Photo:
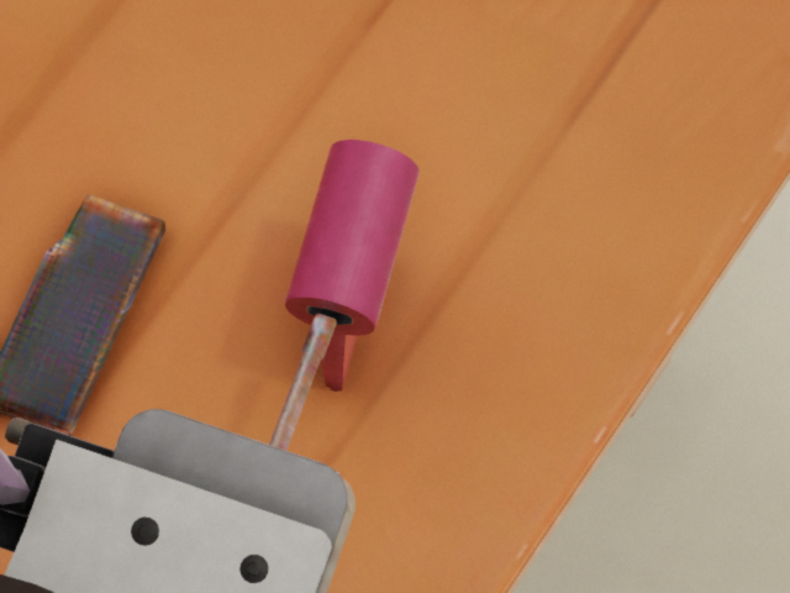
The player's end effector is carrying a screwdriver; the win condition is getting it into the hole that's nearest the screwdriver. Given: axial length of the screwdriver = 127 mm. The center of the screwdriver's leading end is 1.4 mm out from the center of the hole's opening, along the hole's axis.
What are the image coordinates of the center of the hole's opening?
(329, 316)

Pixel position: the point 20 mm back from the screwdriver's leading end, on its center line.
(296, 396)

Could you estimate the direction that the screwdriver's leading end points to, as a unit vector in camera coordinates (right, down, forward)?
[0.33, -0.89, 0.33]

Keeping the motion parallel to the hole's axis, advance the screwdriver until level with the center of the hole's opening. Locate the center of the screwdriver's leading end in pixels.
(328, 311)

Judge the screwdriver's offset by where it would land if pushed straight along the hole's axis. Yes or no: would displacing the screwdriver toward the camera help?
No

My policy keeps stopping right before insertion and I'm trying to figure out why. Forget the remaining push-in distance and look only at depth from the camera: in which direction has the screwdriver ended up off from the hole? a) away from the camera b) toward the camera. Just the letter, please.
b

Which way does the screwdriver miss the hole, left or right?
left

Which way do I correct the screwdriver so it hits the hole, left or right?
right

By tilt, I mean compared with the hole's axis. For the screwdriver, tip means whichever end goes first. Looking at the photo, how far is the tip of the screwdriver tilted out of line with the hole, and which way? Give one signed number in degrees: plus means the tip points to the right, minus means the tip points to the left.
4°

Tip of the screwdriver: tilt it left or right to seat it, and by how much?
Left by 4°
